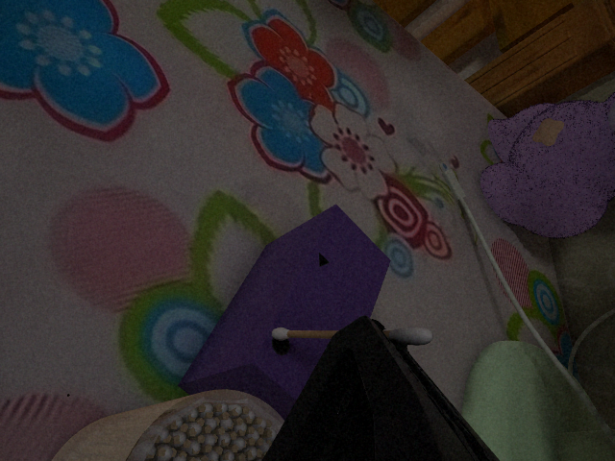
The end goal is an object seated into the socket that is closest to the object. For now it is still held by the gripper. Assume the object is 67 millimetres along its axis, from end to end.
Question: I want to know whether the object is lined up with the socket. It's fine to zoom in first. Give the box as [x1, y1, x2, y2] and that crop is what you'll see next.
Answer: [240, 270, 350, 380]
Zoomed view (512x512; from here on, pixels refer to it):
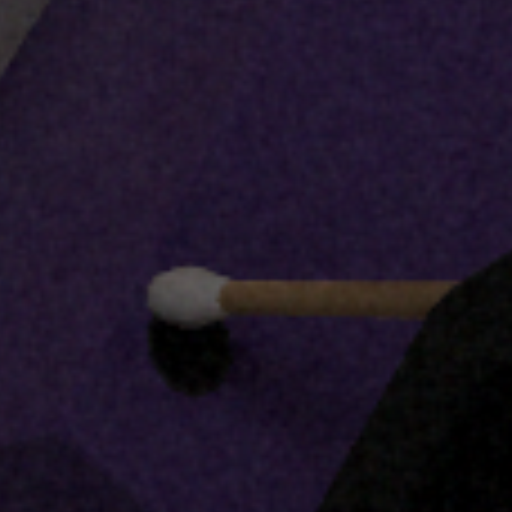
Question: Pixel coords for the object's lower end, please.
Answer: (158, 296)
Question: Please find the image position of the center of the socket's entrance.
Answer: (190, 345)
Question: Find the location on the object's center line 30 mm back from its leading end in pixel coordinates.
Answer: (413, 301)
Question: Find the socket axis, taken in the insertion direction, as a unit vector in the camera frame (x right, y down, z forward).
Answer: [-0.63, 0.36, 0.69]
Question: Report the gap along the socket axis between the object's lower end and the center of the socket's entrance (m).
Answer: 0.0049 m
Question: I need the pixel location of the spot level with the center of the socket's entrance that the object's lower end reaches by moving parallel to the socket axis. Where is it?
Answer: (118, 311)
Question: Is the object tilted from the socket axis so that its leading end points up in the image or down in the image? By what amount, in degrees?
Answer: up, 10°
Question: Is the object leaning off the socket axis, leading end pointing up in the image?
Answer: yes
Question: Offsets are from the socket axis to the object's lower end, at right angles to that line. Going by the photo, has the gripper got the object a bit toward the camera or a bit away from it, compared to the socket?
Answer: A bit toward the camera, 5.2 mm.
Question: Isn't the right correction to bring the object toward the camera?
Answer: No
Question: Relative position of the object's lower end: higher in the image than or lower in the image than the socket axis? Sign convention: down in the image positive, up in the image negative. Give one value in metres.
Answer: -0.0040
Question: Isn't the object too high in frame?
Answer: Yes
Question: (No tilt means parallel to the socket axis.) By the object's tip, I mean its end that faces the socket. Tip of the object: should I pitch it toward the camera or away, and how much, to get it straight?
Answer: Toward, 9°
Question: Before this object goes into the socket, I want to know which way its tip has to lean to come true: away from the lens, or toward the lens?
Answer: Toward the lens
